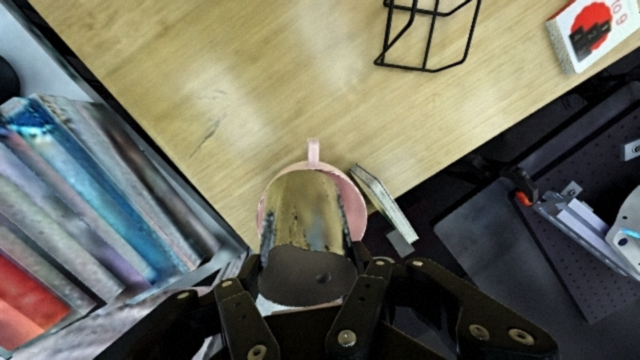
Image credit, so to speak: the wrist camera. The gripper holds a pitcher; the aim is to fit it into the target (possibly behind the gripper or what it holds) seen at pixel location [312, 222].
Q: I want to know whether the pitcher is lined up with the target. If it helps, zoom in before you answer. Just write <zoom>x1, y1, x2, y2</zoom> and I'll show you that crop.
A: <zoom>130, 0, 430, 300</zoom>
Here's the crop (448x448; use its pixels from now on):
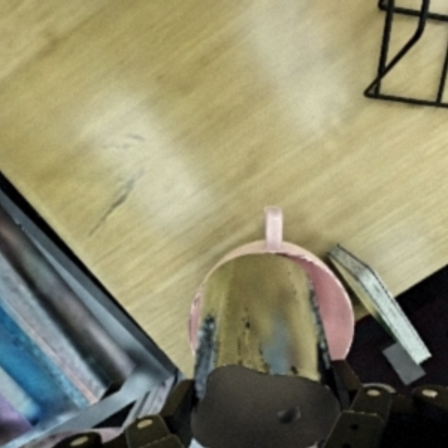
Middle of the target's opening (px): (272, 331)
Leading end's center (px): (259, 301)
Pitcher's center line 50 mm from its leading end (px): (263, 361)
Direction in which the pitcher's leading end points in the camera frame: [-0.11, -0.56, 0.82]
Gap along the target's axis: 14.8 mm
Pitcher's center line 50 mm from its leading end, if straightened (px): (260, 337)
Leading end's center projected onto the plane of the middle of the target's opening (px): (259, 293)
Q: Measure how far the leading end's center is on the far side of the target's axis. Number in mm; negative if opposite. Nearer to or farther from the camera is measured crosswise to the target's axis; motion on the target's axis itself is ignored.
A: -31.4
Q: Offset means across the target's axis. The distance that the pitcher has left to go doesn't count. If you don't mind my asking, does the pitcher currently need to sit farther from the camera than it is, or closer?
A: farther
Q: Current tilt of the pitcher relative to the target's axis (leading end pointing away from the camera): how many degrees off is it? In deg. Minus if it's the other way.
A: -19
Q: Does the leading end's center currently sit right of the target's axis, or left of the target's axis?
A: Left
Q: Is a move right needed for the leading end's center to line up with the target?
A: Yes
